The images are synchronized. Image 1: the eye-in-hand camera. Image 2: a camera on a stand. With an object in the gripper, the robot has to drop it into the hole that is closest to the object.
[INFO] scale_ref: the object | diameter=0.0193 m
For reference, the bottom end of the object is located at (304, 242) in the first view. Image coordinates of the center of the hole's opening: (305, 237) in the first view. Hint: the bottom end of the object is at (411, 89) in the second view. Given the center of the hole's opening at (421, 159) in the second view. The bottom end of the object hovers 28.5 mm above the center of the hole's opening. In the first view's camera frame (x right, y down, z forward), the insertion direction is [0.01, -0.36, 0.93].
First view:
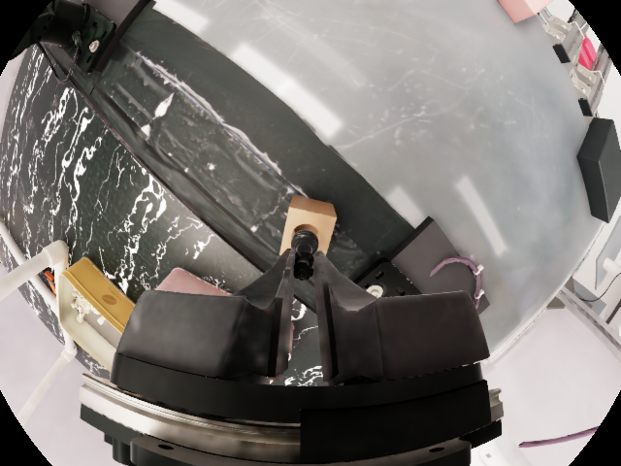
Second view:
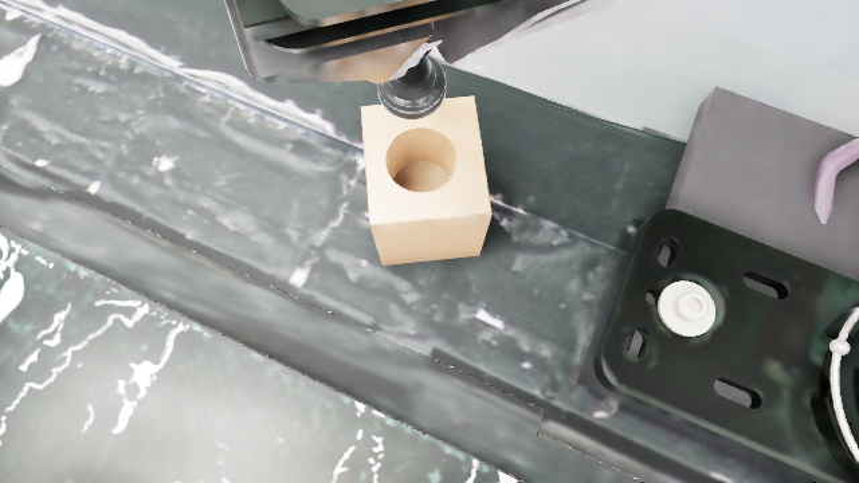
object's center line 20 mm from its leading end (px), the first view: (303, 256)
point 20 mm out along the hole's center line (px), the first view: (304, 247)
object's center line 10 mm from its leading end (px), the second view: (411, 69)
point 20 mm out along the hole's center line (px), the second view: (420, 128)
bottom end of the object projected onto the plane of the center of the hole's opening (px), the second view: (414, 138)
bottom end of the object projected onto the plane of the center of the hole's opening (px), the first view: (306, 228)
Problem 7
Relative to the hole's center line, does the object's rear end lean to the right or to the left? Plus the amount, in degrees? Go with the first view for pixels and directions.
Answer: 0°
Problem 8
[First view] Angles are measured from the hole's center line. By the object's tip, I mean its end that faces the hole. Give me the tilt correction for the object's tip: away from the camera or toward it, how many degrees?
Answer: Away from the camera, 3°
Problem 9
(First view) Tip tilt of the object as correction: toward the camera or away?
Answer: As correction, the tip should be tilted 3° away from the camera.
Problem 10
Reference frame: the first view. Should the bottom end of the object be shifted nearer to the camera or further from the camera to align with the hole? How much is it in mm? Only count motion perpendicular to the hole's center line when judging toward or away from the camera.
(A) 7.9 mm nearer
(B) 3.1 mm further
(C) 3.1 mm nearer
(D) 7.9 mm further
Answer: D
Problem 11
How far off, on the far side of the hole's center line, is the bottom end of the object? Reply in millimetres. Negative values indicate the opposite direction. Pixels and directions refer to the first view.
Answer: -7.9
